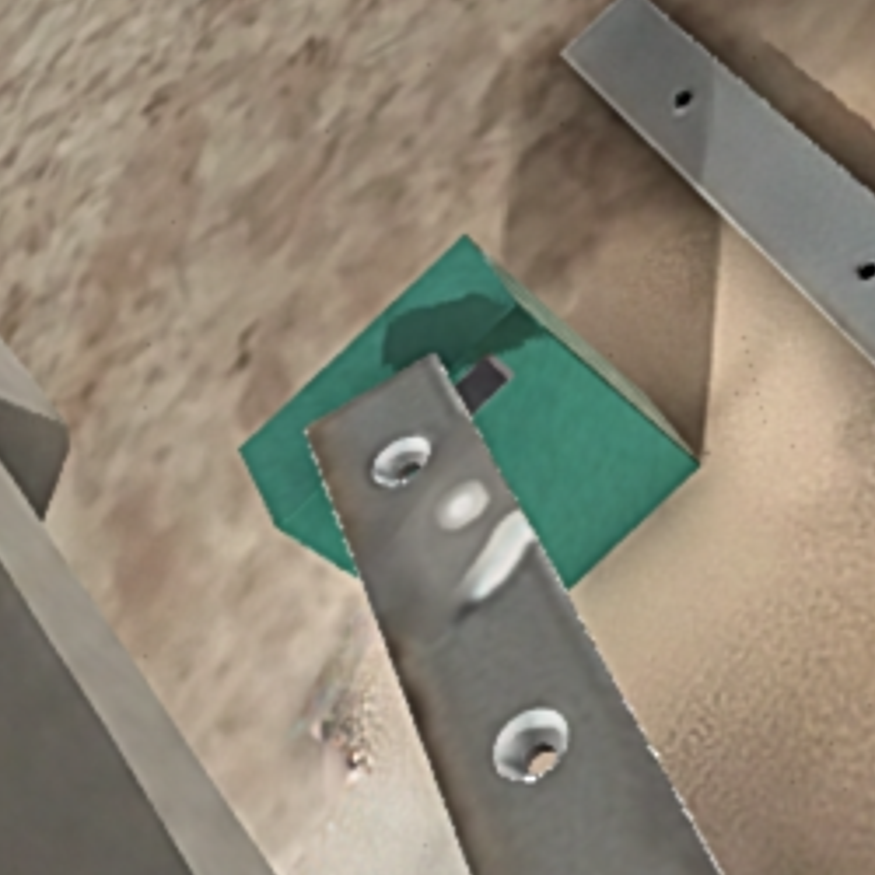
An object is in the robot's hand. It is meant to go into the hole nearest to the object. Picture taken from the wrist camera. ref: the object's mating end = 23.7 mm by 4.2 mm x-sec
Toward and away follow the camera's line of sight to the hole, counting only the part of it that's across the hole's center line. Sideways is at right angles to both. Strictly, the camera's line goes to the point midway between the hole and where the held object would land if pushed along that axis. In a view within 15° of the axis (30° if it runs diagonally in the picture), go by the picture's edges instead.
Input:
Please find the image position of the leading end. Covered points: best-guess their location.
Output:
[374, 398]
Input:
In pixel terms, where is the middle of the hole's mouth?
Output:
[437, 424]
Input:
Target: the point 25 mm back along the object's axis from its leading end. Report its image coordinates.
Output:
[414, 486]
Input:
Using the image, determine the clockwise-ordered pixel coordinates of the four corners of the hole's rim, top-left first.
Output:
[364, 471], [484, 358], [509, 378], [391, 490]
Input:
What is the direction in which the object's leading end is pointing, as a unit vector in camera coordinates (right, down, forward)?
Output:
[-0.26, -0.29, 0.92]
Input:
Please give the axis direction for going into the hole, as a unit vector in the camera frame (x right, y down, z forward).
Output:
[-0.40, -0.44, 0.80]
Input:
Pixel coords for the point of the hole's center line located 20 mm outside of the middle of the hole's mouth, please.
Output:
[490, 507]
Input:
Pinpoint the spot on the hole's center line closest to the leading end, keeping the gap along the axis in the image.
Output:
[444, 435]
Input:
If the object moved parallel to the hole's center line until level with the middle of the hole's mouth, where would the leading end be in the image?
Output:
[367, 388]
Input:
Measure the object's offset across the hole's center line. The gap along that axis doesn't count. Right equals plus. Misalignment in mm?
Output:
-6.5 mm
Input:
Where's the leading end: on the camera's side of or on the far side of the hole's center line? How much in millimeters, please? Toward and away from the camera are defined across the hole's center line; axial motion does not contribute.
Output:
16.1 mm to the camera's side
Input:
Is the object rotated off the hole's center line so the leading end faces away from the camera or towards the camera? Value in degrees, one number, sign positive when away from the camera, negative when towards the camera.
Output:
13
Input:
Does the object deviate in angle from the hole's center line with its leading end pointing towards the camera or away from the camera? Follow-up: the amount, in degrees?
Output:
13° away
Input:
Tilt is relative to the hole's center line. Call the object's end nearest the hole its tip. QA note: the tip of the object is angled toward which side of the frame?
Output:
Right
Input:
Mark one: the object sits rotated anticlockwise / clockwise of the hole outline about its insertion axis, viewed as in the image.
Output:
clockwise
